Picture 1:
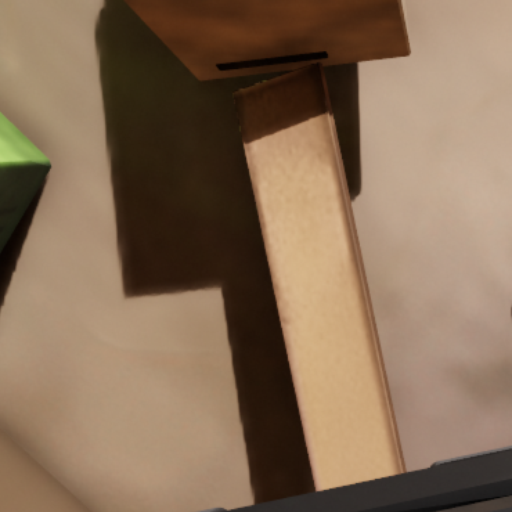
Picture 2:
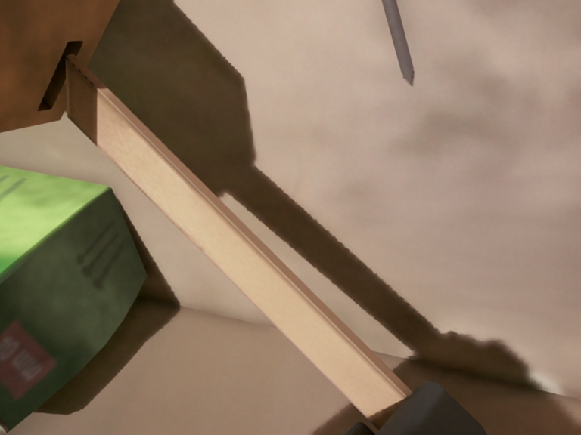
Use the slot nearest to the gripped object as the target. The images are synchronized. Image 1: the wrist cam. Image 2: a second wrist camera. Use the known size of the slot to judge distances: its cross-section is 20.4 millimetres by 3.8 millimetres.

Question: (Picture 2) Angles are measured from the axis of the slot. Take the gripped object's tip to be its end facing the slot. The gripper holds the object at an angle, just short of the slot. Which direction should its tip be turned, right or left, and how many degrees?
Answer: Right, 3 degrees
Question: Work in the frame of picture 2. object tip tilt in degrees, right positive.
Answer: -3
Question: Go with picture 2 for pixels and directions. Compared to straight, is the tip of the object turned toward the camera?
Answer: No
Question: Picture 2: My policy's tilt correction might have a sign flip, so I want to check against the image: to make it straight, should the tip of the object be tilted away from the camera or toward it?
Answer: The tip should be tilted toward the camera.
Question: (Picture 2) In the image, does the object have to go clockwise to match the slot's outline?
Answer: Yes.
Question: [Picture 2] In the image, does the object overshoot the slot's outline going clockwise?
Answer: No.
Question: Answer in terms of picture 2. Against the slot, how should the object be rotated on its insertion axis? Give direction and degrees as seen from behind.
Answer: Clockwise 20°
